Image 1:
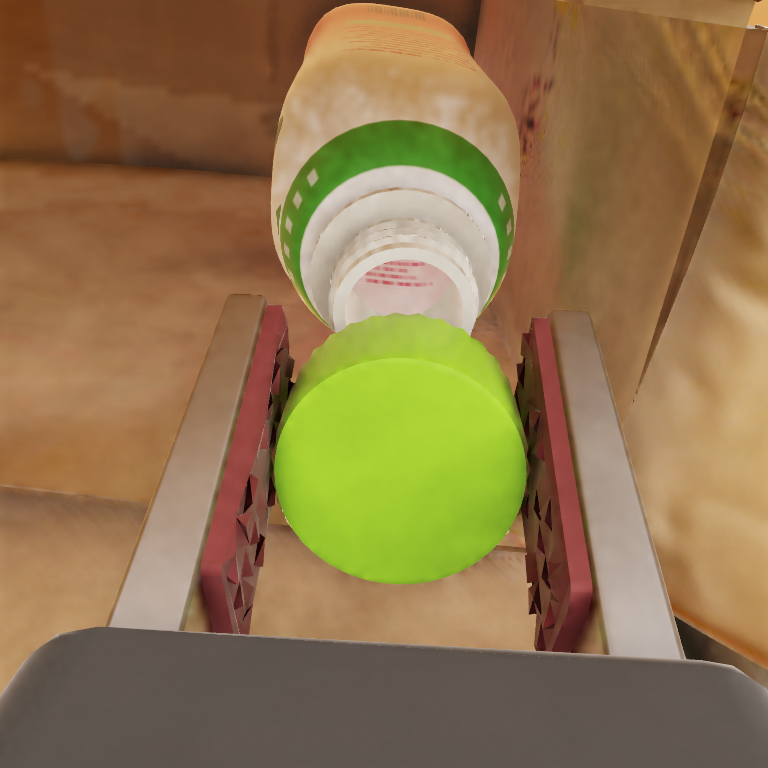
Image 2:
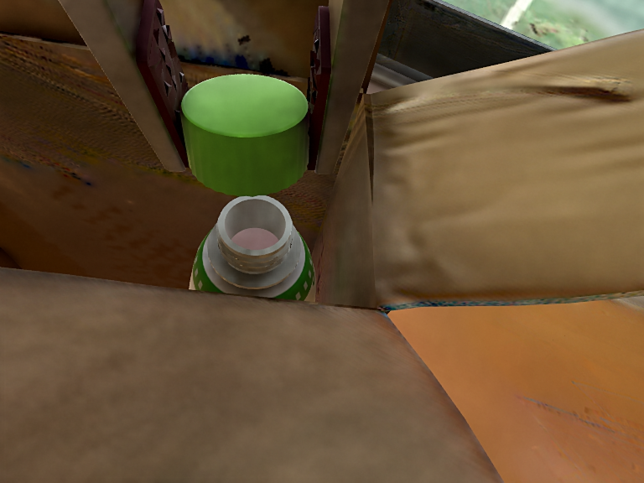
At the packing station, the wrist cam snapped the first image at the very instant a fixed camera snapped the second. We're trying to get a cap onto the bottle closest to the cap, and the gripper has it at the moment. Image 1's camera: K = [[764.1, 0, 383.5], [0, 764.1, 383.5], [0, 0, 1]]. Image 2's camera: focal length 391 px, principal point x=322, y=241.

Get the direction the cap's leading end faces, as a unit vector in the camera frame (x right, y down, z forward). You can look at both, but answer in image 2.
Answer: [-0.08, 0.67, 0.74]
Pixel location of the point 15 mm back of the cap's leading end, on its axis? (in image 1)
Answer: x=399, y=473
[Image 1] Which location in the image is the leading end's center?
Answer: x=401, y=423
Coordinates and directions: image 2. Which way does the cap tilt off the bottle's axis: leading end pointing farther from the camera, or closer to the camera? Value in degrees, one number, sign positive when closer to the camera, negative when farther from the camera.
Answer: 12
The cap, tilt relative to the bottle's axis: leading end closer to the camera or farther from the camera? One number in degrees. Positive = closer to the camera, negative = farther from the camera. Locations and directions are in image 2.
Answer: 12
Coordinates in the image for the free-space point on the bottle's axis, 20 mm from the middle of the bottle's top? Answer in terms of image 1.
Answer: x=410, y=375
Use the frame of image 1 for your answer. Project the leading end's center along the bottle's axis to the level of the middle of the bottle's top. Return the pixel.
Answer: x=394, y=314
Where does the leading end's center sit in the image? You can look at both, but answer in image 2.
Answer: x=249, y=158
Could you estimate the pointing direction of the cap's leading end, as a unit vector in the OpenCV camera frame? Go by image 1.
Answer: [0.04, -0.35, 0.94]
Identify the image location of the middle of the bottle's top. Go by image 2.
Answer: x=255, y=223
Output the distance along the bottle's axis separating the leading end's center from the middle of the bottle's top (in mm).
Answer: 32.5 mm
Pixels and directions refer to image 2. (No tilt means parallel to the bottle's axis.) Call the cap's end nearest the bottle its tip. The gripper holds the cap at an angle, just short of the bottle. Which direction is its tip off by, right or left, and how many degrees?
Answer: Right, 3 degrees
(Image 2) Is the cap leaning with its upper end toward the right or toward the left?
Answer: Its upper end is leaning toward the left.
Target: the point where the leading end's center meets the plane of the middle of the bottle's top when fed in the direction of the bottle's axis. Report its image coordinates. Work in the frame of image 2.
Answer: x=250, y=223
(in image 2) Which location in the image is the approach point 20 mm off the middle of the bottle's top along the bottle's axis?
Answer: x=256, y=187
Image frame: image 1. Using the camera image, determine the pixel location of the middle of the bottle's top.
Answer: x=404, y=314
